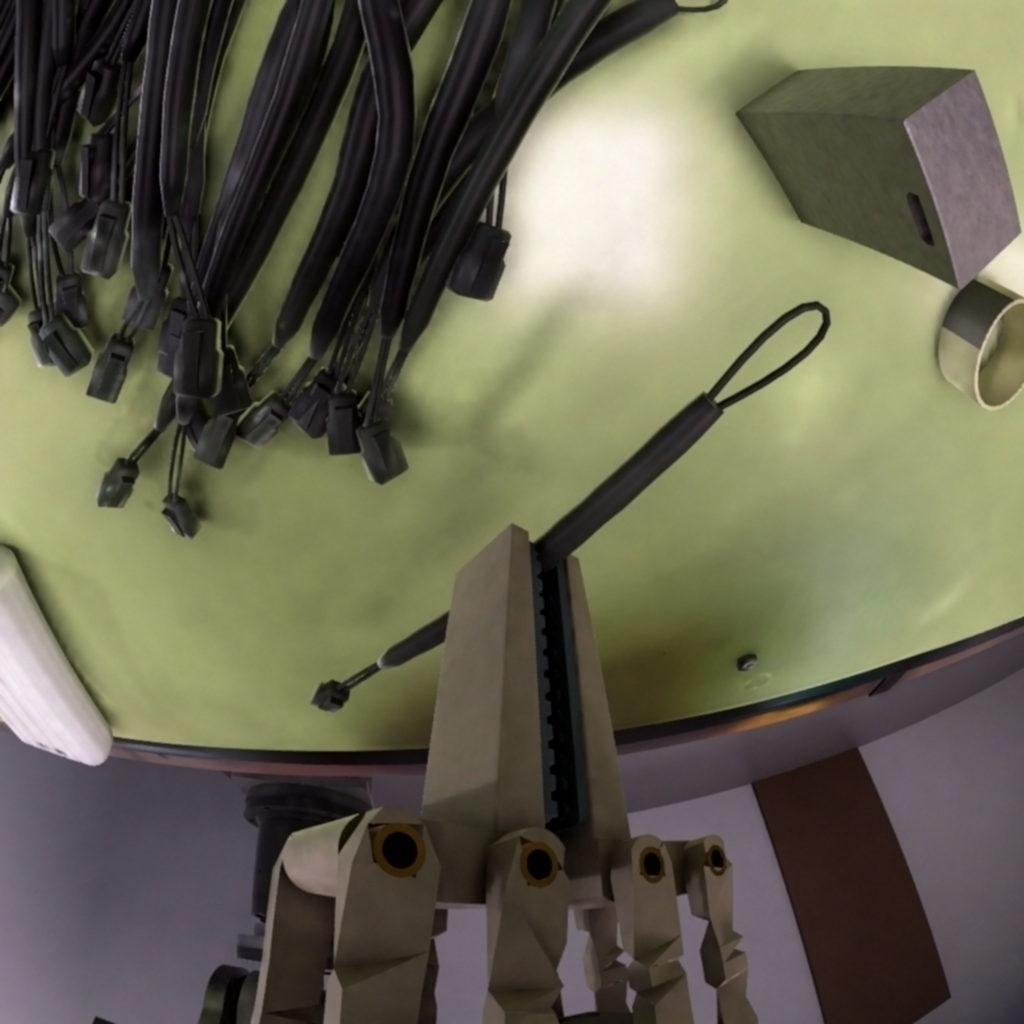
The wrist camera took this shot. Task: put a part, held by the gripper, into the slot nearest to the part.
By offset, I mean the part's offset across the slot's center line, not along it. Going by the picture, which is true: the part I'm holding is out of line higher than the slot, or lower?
lower

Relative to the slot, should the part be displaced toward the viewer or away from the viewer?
Away from the viewer

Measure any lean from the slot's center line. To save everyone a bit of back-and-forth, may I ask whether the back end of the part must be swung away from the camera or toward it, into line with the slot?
Toward
